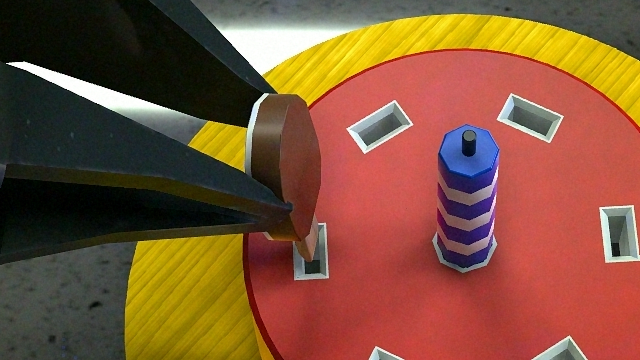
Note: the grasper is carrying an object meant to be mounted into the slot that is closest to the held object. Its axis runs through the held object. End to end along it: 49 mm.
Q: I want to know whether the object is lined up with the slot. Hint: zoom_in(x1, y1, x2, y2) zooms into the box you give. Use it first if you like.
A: zoom_in(250, 120, 430, 300)
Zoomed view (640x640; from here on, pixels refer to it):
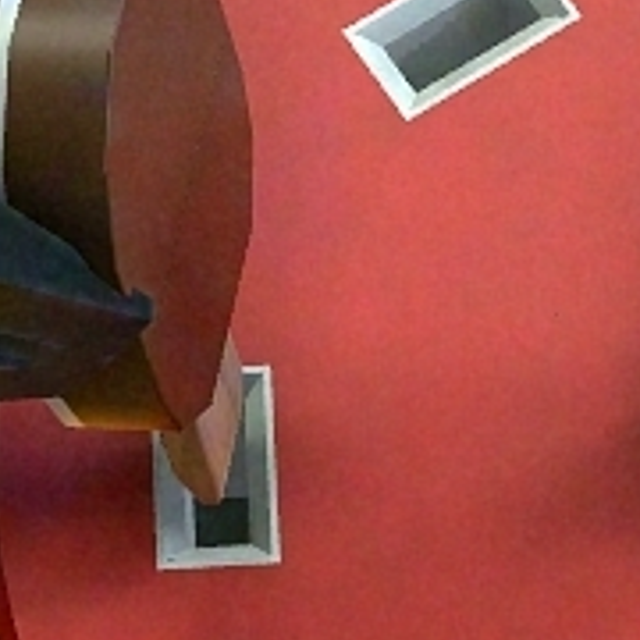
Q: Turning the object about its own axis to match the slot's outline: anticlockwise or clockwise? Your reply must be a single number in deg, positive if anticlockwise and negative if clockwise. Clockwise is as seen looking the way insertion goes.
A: 12
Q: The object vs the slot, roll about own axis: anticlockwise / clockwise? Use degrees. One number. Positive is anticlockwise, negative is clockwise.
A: -12
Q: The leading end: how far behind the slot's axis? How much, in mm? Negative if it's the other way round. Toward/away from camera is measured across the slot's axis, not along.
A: -0.6
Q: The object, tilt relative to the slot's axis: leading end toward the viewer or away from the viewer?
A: toward
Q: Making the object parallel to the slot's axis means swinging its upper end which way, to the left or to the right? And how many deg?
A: 7 degrees right
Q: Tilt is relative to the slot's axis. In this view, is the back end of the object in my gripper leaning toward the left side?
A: Yes
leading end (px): [221, 458]
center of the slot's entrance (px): [214, 466]
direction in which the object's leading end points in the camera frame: [0.19, 0.59, 0.78]
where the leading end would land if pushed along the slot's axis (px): [223, 474]
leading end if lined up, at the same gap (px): [212, 451]
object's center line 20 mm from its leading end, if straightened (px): [206, 337]
